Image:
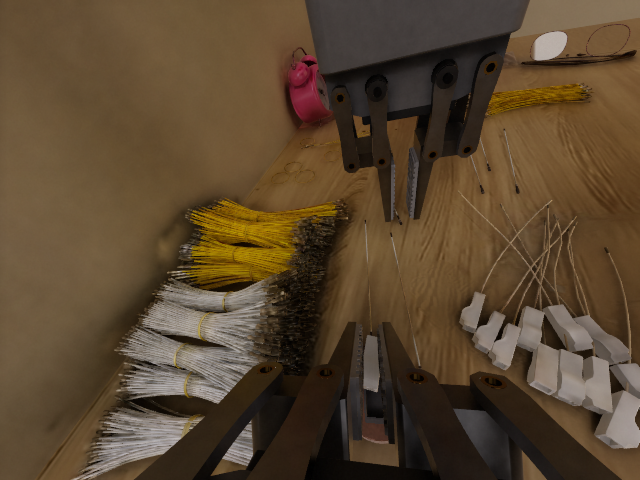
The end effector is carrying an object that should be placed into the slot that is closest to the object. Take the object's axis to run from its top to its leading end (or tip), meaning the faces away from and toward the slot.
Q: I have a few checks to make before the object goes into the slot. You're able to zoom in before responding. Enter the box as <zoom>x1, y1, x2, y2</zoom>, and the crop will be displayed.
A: <zoom>270, 320, 430, 480</zoom>
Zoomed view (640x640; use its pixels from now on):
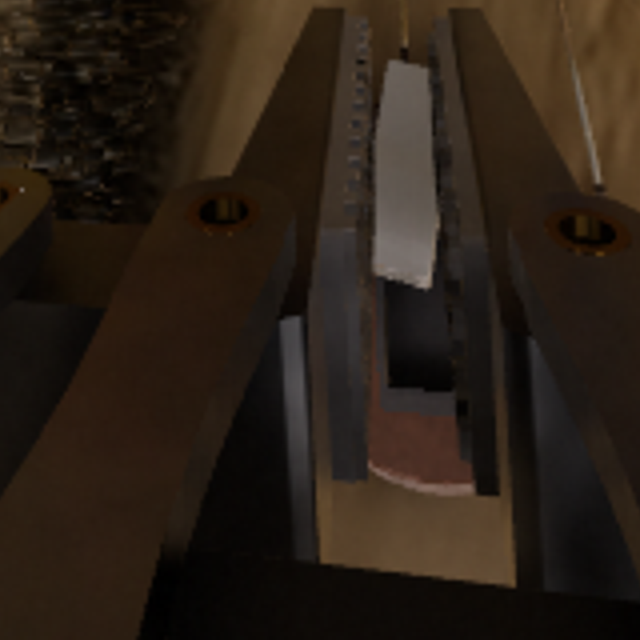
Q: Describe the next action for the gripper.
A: Twist the object 11.9 deg counterclockwise, as seen from its top. Move the object 10.5 mm down in the image. Then slide it straight in.
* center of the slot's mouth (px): (420, 269)
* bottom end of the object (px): (408, 175)
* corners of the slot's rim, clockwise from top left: (379, 163), (451, 165), (468, 393), (385, 386)
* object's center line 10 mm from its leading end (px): (407, 153)
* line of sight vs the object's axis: 15.0 deg
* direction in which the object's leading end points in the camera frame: [0.18, 0.66, 0.73]
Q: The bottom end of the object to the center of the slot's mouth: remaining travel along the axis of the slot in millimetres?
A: Can't tell exactly when looking along the axis: about 0 to 12 mm. A look from the side would settle it.
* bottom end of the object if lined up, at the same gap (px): (418, 259)
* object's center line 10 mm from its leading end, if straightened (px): (405, 153)
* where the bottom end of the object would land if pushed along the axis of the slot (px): (410, 188)
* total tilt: 1.5 deg
